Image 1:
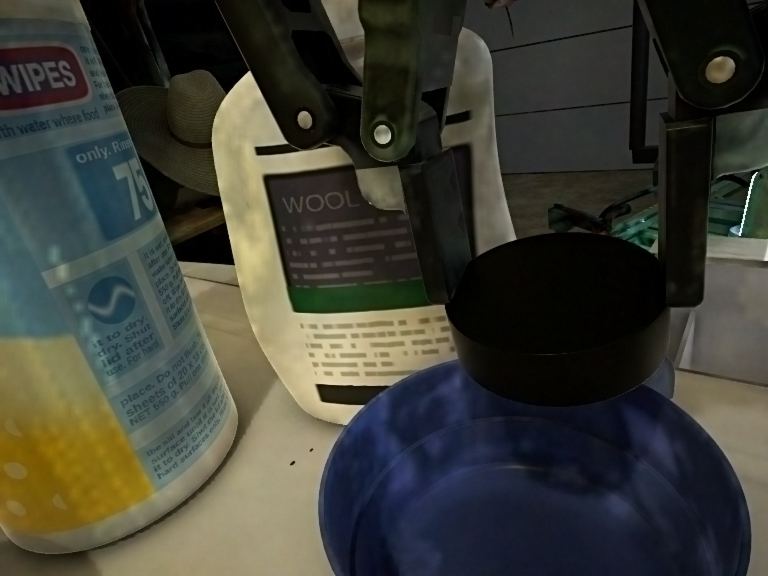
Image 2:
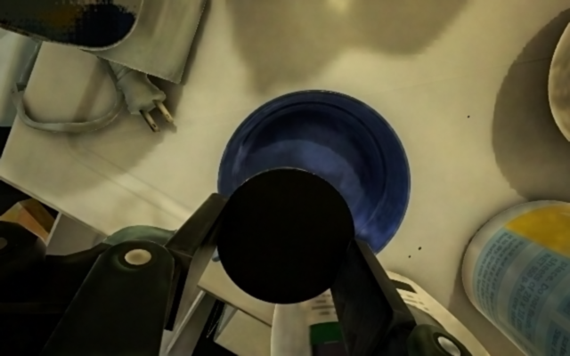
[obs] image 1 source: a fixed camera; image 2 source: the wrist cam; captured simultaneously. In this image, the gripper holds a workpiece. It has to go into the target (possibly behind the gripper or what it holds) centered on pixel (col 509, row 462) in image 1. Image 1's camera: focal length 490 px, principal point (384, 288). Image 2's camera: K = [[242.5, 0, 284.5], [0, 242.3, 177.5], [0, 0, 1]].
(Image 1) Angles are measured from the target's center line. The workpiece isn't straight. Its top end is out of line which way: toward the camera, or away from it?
toward
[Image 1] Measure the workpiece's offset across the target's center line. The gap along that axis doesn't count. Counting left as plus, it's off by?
-13.3 mm
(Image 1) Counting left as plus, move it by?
13.3 mm
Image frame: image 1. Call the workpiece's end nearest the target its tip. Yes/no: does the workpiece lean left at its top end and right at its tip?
yes
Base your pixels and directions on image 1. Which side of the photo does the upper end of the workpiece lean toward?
The left.
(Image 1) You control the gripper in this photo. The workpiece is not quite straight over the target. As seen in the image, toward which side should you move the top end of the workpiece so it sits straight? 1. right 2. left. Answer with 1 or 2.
1
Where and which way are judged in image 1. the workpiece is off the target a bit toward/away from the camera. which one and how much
away, 7.2 mm
